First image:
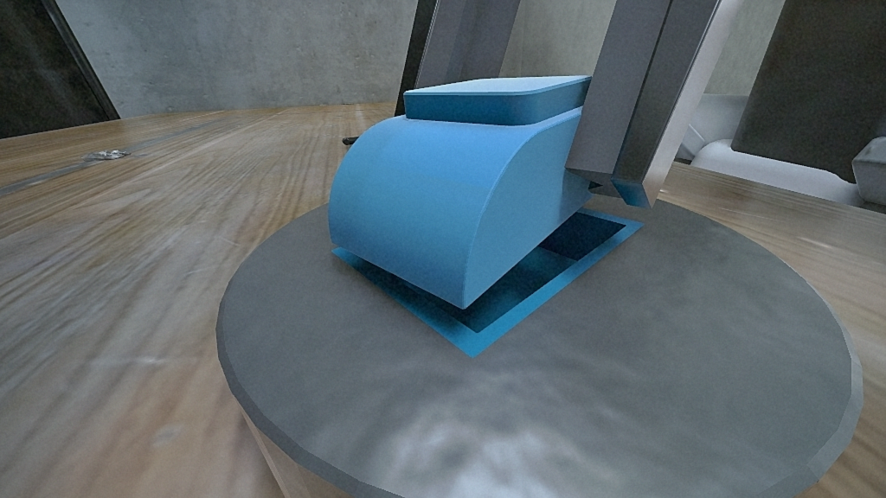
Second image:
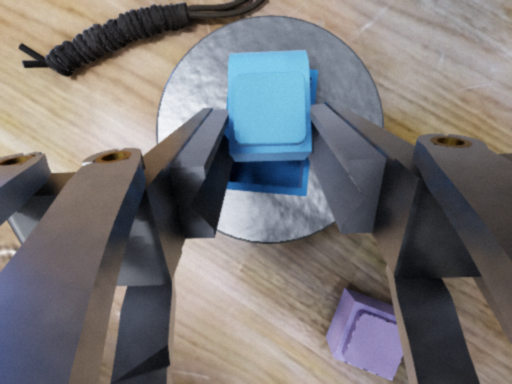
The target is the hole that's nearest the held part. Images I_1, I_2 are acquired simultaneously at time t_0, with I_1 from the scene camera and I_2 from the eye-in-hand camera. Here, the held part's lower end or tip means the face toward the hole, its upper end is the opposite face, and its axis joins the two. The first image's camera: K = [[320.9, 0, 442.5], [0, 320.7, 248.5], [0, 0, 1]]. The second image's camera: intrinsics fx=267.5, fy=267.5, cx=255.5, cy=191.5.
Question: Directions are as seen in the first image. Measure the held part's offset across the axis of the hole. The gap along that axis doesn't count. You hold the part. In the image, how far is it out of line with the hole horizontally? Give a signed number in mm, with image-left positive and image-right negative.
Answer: +5 mm
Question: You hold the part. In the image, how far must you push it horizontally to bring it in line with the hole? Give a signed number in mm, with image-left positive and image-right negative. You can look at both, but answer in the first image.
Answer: -5 mm
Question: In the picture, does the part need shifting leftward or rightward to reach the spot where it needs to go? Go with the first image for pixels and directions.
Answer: It needs shifting rightward.
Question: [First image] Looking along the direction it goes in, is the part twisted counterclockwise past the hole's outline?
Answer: Yes.
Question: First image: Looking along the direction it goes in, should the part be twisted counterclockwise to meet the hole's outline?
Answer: No.
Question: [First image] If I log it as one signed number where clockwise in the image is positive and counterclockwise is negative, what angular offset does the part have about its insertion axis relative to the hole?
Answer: -6°
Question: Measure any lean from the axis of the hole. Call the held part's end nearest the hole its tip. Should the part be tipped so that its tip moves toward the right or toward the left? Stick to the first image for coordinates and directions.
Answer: Its tip should move toward the left.
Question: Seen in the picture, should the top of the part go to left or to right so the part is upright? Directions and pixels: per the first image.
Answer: right
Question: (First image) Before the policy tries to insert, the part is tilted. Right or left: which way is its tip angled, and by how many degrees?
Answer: Right, 2 degrees
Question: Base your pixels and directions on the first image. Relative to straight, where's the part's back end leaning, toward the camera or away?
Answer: It's leaning toward the camera.
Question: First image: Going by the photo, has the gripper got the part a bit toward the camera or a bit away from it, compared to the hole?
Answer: A bit toward the camera, 6 mm.
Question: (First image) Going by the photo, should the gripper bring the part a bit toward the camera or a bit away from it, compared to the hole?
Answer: A bit away from the camera, 6 mm.
